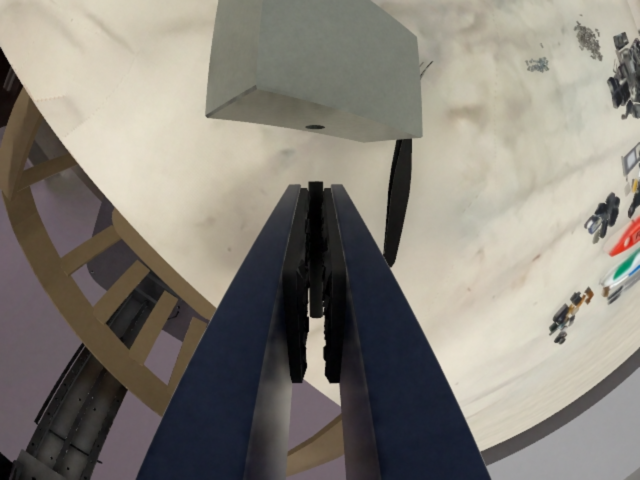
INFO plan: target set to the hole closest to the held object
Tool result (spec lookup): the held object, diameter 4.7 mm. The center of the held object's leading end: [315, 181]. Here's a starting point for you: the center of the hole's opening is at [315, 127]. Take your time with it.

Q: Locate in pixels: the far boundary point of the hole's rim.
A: [315, 129]
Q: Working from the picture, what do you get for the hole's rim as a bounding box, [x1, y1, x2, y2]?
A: [305, 125, 325, 129]
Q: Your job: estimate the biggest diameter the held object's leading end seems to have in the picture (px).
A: 15
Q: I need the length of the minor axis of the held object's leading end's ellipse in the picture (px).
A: 0
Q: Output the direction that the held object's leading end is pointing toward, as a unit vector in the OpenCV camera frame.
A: [0.00, -0.98, -0.17]
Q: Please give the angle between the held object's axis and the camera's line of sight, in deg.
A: 88
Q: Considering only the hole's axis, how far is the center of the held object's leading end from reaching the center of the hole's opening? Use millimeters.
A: 15.7 mm
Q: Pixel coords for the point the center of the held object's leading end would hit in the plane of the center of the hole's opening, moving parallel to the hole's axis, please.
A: [316, 132]
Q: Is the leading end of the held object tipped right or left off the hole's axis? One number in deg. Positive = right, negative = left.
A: -1
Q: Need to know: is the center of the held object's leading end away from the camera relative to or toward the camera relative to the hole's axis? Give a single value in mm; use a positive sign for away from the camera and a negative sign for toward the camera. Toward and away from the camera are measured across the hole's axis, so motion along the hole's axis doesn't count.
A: 8.3
